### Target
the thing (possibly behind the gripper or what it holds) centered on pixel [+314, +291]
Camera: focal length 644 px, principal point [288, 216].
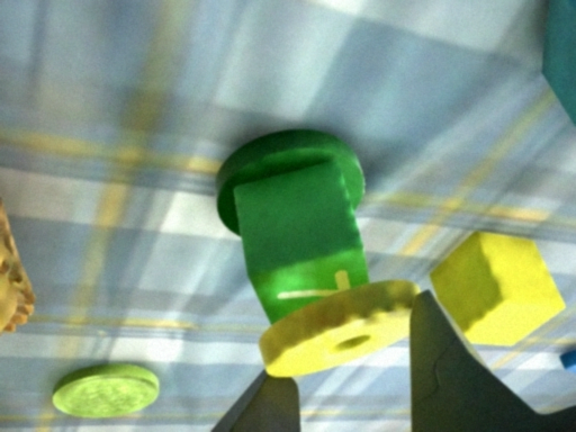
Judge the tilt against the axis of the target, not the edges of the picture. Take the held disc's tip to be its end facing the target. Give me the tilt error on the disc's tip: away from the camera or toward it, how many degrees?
Toward the camera, 12°
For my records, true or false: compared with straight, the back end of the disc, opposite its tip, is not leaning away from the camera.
False
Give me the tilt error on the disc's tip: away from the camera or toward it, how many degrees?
Toward the camera, 12°
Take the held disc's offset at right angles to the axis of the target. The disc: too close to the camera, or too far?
Too far
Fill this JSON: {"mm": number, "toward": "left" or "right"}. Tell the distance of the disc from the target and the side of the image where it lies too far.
{"mm": 4.5, "toward": "right"}
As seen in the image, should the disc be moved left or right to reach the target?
Left
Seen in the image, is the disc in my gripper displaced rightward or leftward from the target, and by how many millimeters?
Rightward, 4.5 mm
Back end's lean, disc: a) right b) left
a
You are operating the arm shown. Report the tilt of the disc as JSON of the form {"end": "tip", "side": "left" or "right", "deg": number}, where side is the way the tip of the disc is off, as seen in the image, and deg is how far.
{"end": "tip", "side": "left", "deg": 7}
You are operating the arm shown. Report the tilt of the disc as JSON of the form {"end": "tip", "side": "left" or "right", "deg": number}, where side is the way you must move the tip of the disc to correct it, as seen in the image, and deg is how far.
{"end": "tip", "side": "right", "deg": 7}
